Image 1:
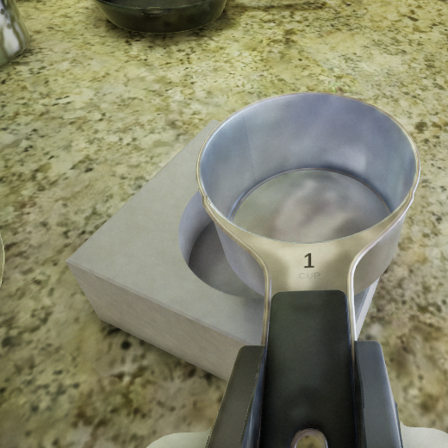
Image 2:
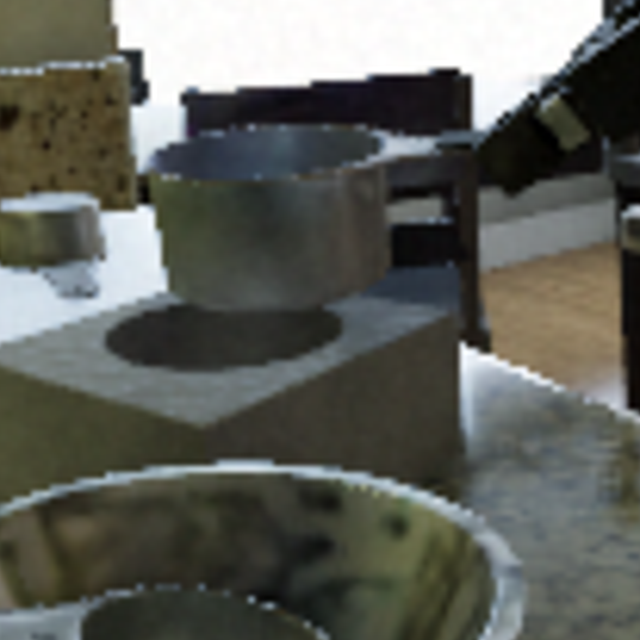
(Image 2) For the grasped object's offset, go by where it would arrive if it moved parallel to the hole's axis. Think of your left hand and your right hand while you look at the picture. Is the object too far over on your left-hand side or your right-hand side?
It's too far over on the right-hand side.
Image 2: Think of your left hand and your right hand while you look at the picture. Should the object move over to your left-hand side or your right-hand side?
It should move over to the left-hand side.
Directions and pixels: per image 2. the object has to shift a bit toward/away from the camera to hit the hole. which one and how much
toward, 16.7 mm
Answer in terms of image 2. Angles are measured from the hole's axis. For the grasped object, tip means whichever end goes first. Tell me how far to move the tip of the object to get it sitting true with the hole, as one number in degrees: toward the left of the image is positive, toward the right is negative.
2°
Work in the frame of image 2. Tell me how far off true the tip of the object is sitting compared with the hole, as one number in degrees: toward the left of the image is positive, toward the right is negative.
-2°
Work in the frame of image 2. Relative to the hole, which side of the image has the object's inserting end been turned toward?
Right
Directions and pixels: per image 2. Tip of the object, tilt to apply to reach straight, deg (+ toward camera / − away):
3°
